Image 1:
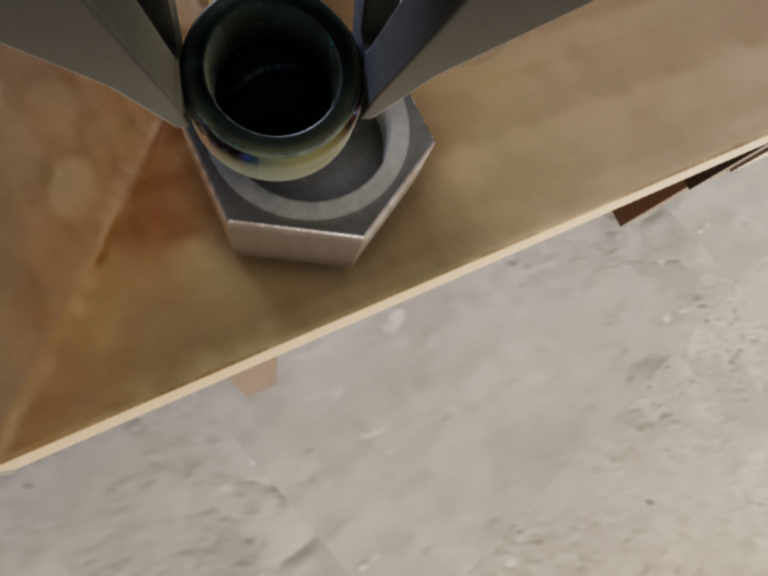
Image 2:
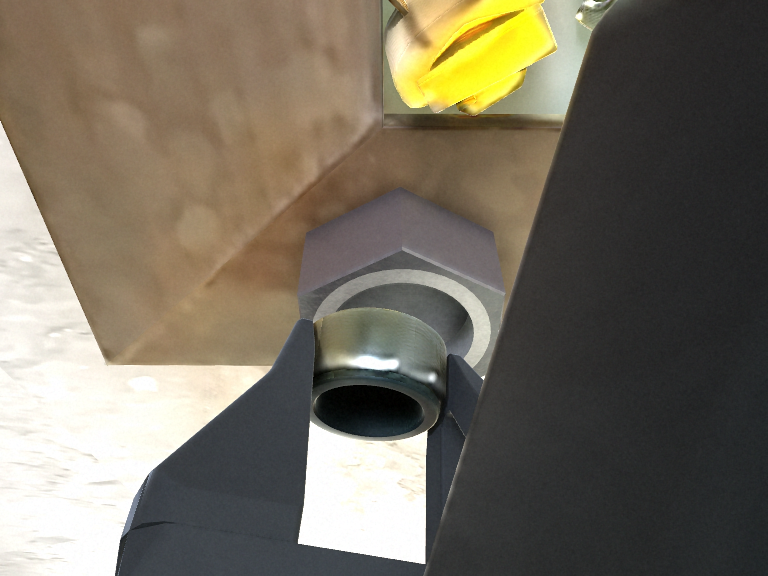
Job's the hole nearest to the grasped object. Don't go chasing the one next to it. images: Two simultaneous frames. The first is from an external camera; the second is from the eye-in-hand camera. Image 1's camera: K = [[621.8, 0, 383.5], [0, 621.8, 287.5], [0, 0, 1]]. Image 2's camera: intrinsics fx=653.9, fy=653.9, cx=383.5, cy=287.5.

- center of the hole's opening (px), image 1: (308, 122)
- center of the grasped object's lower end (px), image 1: (274, 99)
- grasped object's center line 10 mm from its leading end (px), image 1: (274, 83)
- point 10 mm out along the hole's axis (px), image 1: (311, 99)
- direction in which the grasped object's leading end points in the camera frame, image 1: [-0.17, 0.03, 0.98]
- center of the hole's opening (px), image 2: (400, 337)
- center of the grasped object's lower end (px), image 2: (374, 347)
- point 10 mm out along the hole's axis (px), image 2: (401, 366)
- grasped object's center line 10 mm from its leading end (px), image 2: (371, 382)
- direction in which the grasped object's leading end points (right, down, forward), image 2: [0.07, -0.79, 0.61]
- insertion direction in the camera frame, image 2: [0.00, -0.67, 0.74]
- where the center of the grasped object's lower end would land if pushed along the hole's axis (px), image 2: (375, 326)
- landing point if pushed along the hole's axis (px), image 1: (274, 116)
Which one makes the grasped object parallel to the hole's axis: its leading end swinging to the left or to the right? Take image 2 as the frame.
left
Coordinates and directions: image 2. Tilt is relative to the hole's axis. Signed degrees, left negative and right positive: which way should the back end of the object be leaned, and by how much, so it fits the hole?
+4°
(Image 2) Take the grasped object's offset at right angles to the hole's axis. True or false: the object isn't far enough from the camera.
True
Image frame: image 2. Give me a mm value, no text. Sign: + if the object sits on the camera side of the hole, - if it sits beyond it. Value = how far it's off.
4.1
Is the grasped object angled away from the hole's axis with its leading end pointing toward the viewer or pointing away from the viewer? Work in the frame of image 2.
toward
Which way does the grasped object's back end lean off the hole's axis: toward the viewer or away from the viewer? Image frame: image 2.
away
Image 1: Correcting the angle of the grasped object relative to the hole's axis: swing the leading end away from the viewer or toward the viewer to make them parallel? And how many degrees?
toward, 11 degrees
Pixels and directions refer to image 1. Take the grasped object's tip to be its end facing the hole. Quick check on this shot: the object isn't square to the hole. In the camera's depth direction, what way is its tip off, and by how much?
Away from the camera, 11°
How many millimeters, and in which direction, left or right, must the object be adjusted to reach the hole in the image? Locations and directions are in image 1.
7.7 mm, right
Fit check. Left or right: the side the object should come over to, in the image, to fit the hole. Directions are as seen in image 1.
Right
